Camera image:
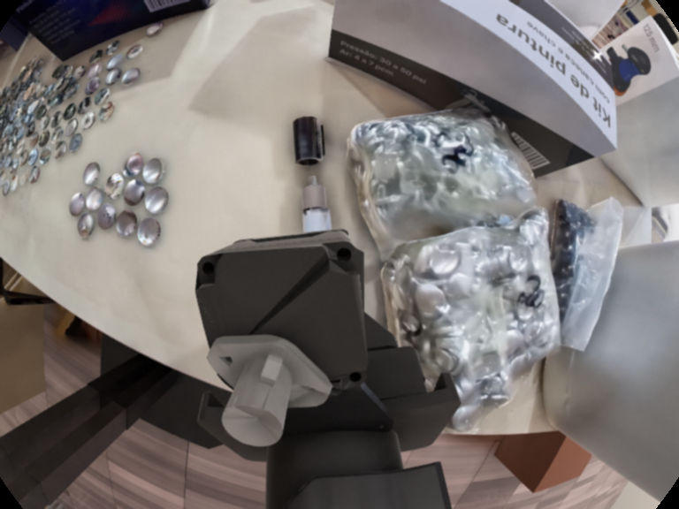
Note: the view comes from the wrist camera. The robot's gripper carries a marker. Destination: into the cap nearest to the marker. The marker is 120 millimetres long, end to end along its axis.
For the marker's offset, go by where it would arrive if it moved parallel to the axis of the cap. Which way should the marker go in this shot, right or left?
It should go left.
